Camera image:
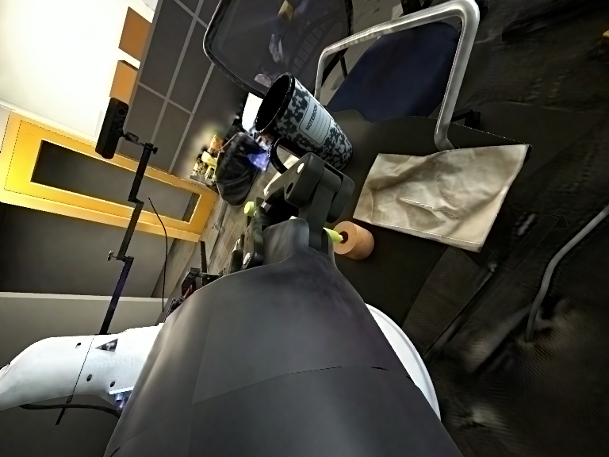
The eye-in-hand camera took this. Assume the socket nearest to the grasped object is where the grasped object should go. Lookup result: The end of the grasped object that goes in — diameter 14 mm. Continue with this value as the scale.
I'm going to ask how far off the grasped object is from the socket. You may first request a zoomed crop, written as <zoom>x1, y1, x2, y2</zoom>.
<zoom>310, 180, 410, 280</zoom>
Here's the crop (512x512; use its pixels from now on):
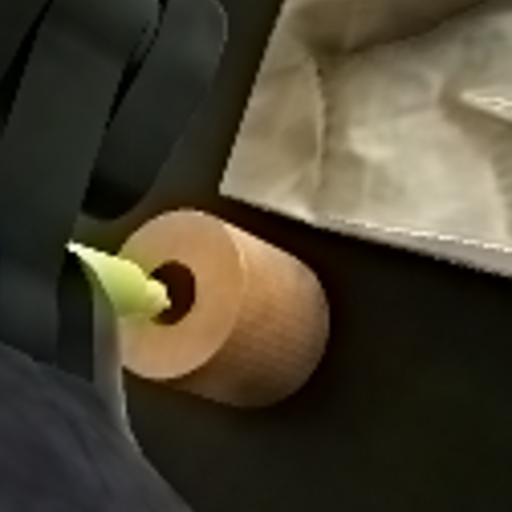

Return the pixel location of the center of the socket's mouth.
x=168, y=293

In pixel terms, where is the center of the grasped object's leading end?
x=168, y=305

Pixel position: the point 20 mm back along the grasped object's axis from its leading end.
x=120, y=288

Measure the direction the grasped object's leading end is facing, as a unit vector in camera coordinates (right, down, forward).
[0.73, 0.24, 0.65]

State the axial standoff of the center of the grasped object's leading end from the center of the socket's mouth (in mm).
1.6 mm

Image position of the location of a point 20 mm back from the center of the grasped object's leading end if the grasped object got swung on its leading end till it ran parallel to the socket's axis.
x=119, y=286

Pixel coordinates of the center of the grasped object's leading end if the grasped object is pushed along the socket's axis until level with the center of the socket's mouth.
x=172, y=306

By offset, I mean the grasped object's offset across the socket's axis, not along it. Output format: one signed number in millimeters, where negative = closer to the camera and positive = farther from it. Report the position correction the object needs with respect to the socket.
2.7

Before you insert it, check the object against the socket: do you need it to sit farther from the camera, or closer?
Farther
